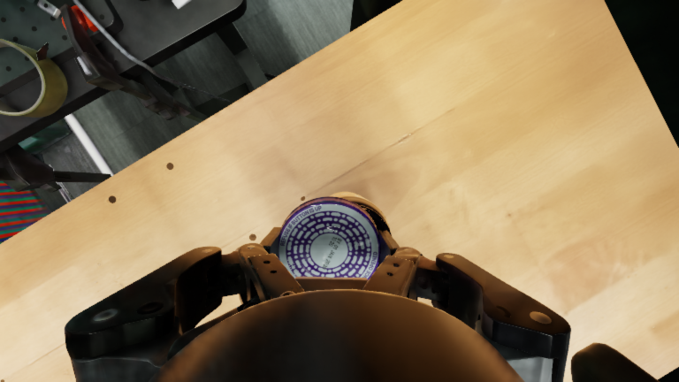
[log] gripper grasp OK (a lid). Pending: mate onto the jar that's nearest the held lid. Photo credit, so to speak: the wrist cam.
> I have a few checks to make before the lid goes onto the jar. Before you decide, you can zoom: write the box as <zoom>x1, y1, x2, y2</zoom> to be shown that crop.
<zoom>230, 132, 480, 382</zoom>
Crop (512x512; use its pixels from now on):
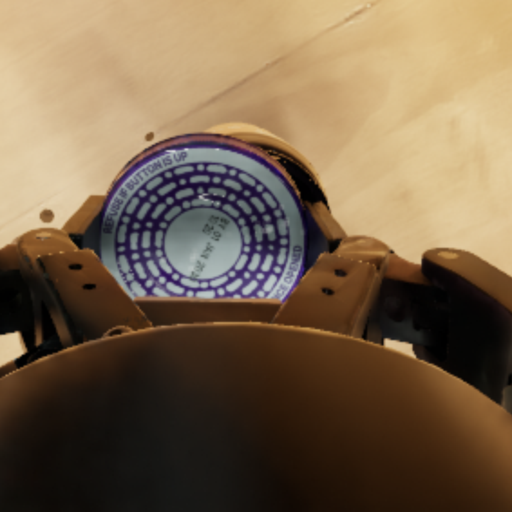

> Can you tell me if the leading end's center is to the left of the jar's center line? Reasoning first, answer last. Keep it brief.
Leading end at [203, 232], jar at [250, 239]
Gap along the axis ≈ 11.3 mm
Pushed straight on, it lands at [203, 223]
Its miss has a component of 46.6 px to the left
Scale that way ≈ 2.87 px/mm
Offset = 46.6 / 2.87 = 16.2 mm
Final answer: Yes

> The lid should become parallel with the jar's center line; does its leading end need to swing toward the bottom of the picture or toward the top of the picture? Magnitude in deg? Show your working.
Leading end at [203, 232]
10 mm back along its center line: [203, 246]
If it were straight, that would be at [202, 241]
The difference has a component of 5.5 px toward the bottom of the picture
At about 3.25 px/mm, that's 5.5 / 3.25 = 1.7 mm
Its back end leans asin(1.7 / 10) = 10° that way, so its leading end points toward the top of the picture
Final answer: Down, 10°

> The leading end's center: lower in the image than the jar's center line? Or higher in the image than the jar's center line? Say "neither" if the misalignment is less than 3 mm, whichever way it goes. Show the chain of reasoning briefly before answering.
Leading end at [203, 232], jar at [250, 239]
Gap along the axis ≈ 11.3 mm
Pushed straight on, it lands at [203, 223]
Its miss has a component of 16.0 px toward the top of the picture
Scale that way ≈ 2.85 px/mm
Offset = 16.0 / 2.85 = 5.6 mm
Final answer: Higher
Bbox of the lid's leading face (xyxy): [99, 132, 305, 324]
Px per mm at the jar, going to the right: 2.9
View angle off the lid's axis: 25°
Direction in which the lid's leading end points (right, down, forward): [-0.04, -0.21, 0.98]
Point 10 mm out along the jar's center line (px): [252, 248]
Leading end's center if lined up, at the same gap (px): [253, 249]
